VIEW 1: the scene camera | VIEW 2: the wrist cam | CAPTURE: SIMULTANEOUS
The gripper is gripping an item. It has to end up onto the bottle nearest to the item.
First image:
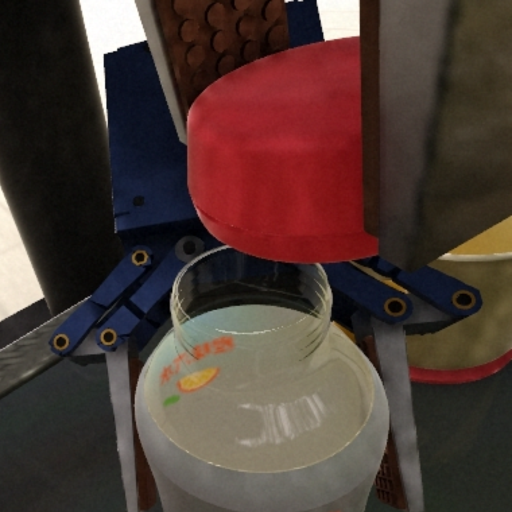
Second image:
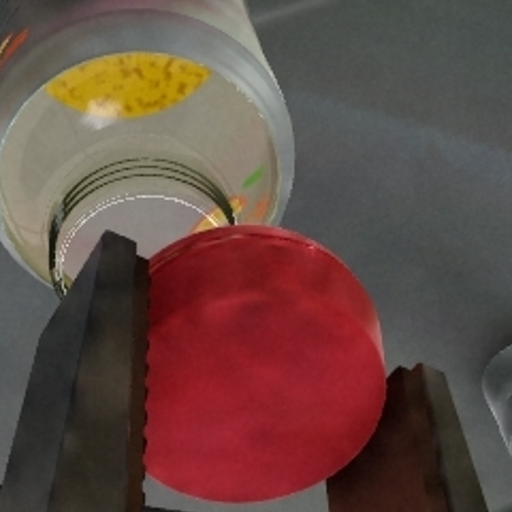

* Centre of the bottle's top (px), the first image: (246, 283)
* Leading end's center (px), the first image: (317, 196)
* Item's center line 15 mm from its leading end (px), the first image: (321, 102)
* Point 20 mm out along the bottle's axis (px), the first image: (242, 195)
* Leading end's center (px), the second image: (236, 331)
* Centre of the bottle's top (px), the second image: (147, 273)
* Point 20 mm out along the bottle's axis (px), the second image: (154, 344)
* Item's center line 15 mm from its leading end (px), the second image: (247, 395)
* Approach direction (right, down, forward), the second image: [-0.08, -0.60, 0.79]
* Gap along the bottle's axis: 20.5 mm
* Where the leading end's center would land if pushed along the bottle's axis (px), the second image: (221, 258)
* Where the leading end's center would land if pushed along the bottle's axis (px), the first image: (310, 293)
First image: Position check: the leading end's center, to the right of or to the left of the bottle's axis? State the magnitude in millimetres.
Right, 11.6 mm
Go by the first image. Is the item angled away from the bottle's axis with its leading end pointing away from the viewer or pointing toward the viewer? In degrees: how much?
Away, 1°
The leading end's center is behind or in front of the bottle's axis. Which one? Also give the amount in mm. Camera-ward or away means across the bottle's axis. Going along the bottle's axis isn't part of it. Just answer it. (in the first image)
In front, 3.3 mm
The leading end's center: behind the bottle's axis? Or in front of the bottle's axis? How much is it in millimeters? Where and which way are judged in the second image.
In front, 0.6 mm
